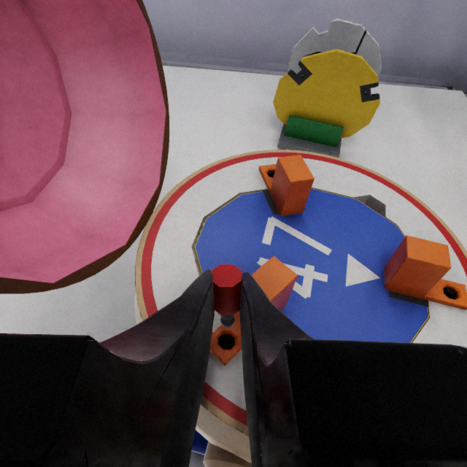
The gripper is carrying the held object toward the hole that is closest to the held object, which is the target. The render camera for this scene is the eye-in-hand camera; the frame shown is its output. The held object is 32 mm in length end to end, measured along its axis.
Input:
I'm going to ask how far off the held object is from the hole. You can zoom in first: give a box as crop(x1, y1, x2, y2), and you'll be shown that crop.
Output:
crop(190, 260, 290, 360)
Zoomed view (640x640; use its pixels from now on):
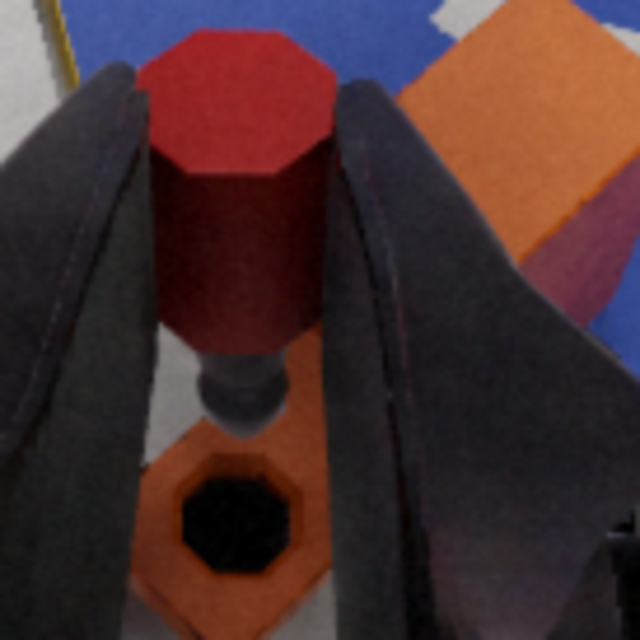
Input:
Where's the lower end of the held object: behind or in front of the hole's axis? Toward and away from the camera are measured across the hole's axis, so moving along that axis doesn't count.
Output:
Behind
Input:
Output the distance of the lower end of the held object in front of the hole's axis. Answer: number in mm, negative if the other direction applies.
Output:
-2.2
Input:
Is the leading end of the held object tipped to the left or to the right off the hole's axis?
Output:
Right
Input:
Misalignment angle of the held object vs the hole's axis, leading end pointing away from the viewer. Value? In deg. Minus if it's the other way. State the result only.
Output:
-11
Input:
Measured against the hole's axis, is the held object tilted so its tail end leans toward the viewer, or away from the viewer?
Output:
Away
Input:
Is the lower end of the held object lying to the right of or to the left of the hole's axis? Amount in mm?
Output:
Left, 0.6 mm
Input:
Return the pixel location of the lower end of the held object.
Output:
[244, 427]
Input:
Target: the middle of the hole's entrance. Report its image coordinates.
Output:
[237, 516]
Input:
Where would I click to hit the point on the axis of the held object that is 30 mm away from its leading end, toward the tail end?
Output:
[235, 115]
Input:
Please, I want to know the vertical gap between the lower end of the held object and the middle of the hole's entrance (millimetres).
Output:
9.3 mm
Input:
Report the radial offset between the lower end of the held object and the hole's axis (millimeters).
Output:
2.3 mm
